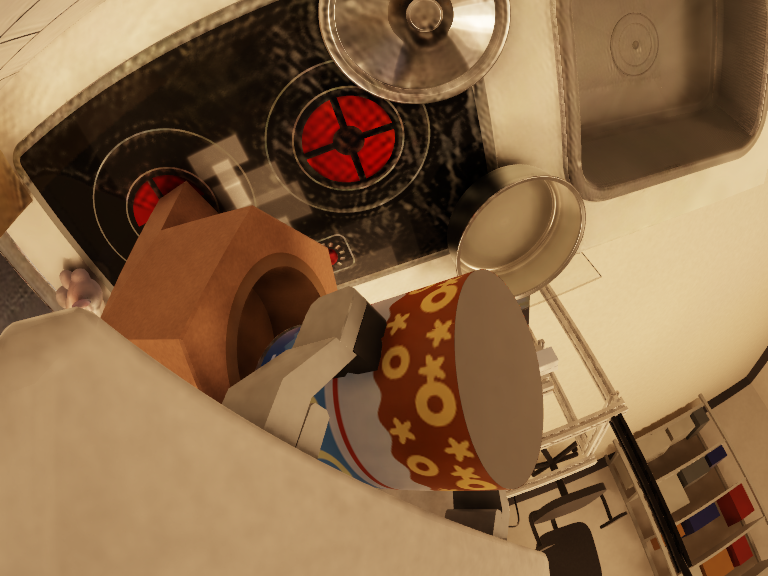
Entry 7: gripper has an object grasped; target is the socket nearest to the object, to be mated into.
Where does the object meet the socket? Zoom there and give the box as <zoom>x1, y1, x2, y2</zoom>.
<zoom>130, 106, 600, 576</zoom>
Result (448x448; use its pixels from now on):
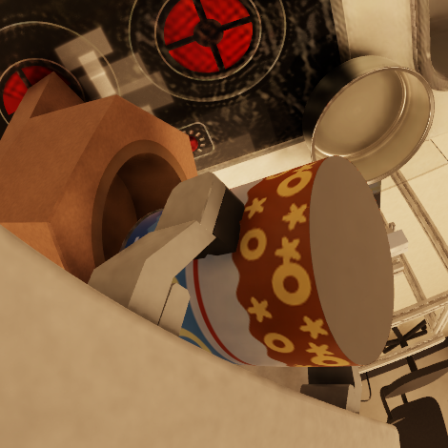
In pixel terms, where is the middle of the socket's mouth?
[155, 233]
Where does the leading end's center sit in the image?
[180, 284]
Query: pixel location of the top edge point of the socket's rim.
[157, 155]
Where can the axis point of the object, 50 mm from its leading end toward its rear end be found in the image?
[280, 271]
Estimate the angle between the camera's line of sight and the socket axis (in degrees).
57°
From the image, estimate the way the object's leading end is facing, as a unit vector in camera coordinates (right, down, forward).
[-0.77, 0.27, 0.57]
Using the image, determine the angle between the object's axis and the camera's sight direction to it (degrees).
42°
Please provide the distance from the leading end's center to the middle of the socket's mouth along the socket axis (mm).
12.2 mm
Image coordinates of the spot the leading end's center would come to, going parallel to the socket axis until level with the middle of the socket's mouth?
[156, 282]
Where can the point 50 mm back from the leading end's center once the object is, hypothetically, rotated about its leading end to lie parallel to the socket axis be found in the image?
[298, 286]
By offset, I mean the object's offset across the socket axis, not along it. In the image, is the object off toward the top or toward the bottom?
Bottom
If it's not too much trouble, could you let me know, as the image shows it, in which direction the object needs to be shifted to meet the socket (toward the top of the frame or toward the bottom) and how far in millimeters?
Toward the top of the frame, 21.7 mm
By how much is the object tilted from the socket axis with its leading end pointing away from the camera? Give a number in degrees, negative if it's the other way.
18
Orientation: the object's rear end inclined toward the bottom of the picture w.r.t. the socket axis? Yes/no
no
